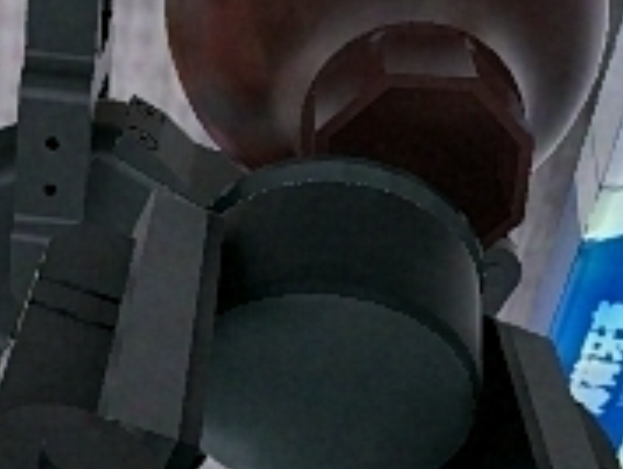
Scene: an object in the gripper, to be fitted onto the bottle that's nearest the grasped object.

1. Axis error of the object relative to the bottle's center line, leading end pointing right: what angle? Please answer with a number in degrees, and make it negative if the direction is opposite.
8
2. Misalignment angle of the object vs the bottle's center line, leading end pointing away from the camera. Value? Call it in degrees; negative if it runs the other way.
-12
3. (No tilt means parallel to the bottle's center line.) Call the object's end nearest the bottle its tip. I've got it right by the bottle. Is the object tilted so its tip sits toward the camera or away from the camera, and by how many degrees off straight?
Tip toward the camera, 12°
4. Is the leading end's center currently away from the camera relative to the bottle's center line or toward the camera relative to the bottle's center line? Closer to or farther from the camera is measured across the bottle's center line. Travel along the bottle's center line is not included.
away
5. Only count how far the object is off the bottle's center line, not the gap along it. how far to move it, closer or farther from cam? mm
closer, 6.7 mm
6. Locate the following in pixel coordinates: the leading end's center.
(337, 271)
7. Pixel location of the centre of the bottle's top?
(422, 177)
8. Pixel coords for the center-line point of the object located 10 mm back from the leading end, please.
(329, 343)
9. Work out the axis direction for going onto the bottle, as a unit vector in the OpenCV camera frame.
[-0.08, -0.47, 0.88]
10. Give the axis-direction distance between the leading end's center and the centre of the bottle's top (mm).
5.1
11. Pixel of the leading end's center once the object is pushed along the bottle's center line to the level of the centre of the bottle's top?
(335, 247)
